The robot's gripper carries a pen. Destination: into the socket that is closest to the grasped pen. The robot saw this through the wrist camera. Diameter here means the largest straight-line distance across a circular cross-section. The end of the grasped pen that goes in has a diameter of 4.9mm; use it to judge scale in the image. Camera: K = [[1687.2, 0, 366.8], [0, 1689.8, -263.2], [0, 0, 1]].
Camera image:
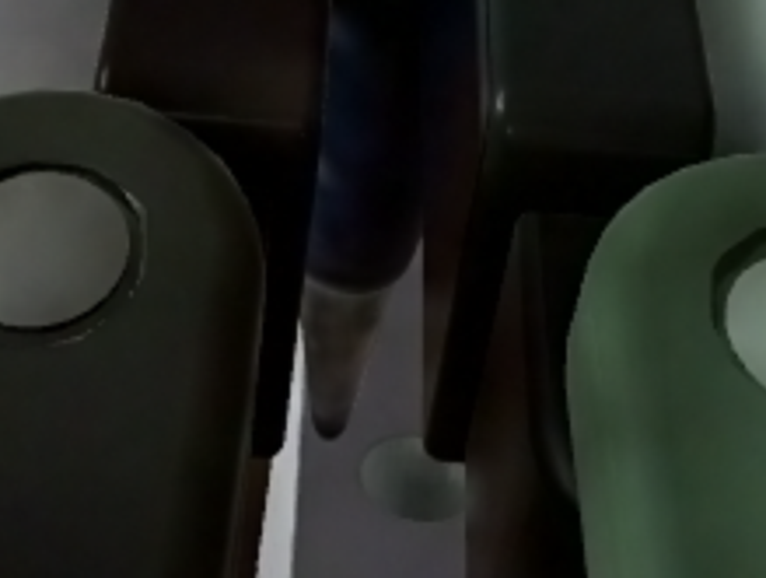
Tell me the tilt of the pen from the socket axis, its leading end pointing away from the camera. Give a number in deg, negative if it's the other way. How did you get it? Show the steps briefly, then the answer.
Leading end at [328, 432]
30 mm back along its center line: [372, 88]
If it were straight, that would be at [377, 25]
The difference has a component of 53.1 px nearer to the camera
At about 8.19 px/mm, that's 53.1 / 8.19 = 6.5 mm
Its tail end leans asin(6.5 / 30) = 13° that way, so its leading end points further from the camera
So: 13

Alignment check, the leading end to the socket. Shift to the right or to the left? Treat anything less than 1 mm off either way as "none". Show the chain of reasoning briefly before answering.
Leading end at [328, 432], socket at [419, 478]
Gap along the axis ≈ 2.5 mm
Pushed straight in, it lands at [324, 463]
Its miss has a component of 95.9 px to the left
Scale that way ≈ 15.09 px/mm
Offset = 95.9 / 15.09 = 6.4 mm
So: Right

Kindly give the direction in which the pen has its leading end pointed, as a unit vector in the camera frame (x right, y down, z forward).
[-0.10, 0.86, 0.50]

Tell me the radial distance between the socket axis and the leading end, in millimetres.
6.4 mm
